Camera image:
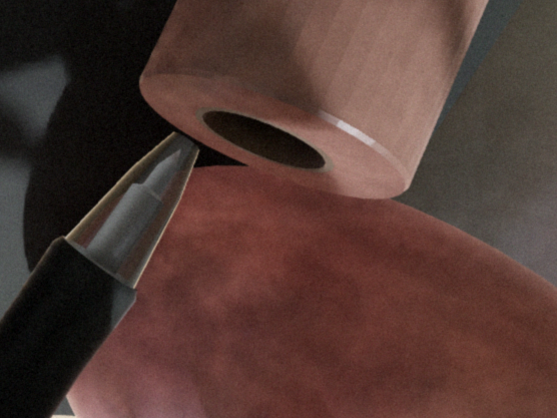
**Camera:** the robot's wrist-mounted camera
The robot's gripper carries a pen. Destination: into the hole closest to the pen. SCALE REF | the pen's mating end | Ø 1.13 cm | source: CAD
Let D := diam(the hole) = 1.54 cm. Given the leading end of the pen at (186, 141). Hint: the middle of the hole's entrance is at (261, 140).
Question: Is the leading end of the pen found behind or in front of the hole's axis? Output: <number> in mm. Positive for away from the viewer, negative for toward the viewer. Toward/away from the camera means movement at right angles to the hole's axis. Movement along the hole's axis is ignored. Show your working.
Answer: Leading end at (186, 141), hole at (261, 140)
Gap along the axis ≈ 4.9 mm
Pushed straight in, it lands at (203, 103)
Its miss has a component of 12.0 px toward the viewer
Scale that way ≈ 2.23 px/mm
Offset = 12.0 / 2.23 = 5.4 mm
Answer: -5.4
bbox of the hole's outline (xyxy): [202, 111, 325, 168]
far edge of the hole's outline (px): (252, 152)
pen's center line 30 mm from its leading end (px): (31, 358)
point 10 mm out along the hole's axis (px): (227, 215)
